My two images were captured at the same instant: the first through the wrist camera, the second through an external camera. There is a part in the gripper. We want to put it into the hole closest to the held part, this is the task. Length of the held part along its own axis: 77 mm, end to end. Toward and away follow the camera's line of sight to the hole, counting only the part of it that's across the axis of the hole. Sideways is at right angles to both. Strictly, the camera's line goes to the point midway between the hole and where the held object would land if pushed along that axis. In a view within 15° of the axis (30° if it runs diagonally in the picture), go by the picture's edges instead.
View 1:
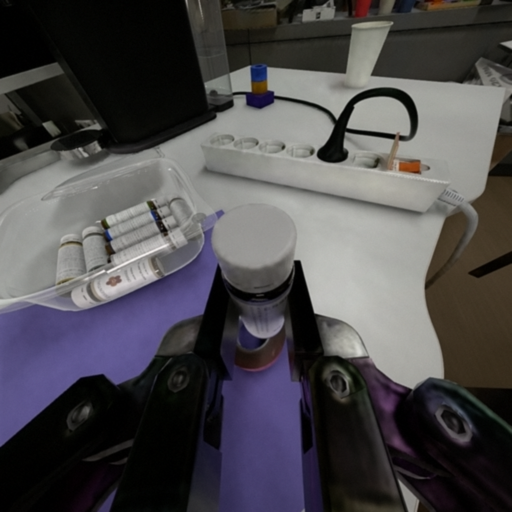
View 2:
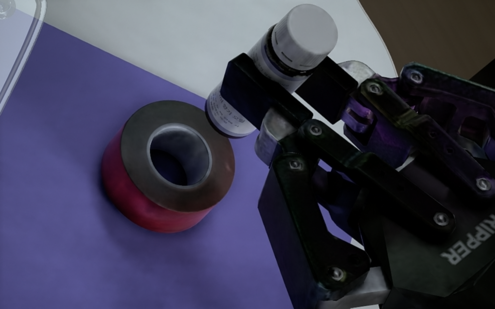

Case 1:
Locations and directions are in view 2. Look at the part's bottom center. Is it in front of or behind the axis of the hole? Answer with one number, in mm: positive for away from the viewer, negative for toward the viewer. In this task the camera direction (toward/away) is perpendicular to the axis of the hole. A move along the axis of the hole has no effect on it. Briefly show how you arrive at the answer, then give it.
View 2: bottom at (229, 114), hole at (180, 155)
View 1: bottom at (263, 318), hole at (251, 329)
Let g be the gap along the axis, d the offset away from view 2's camera, and s the offset to the right in view 2
s ≈ 2.9 mm
In view 2 it looks 26.1 mm out along the axis: 0.54 g + 0.84 d = 26.1
In view 1 it looks 8.9 mm across the axis (right is positive): 0.98 d - 0.22 s = 8.9
Solving: g = 33.2 mm, d = 9.7 mm
Answer: +9.7
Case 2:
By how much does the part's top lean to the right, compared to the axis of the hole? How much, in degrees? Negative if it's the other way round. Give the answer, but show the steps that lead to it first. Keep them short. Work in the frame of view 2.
Bottom at (229, 114)
50 mm back along its center line: (282, 60)
If it were straight, that would be at (281, 59)
The difference has a component of 0.4 px to the right
At about 2.63 px/mm, that's 0.4 / 2.63 = 0.2 mm
Its top leans asin(0.2 / 50) = 0° that way
Answer: 0
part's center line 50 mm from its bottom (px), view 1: (259, 280)
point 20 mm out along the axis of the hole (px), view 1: (249, 322)
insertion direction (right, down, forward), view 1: [0.07, 0.56, 0.82]
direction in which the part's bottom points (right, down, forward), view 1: [0.07, 0.56, 0.82]
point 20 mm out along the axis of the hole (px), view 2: (198, 136)
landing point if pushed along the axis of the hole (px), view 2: (198, 146)
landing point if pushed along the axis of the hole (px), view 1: (265, 330)
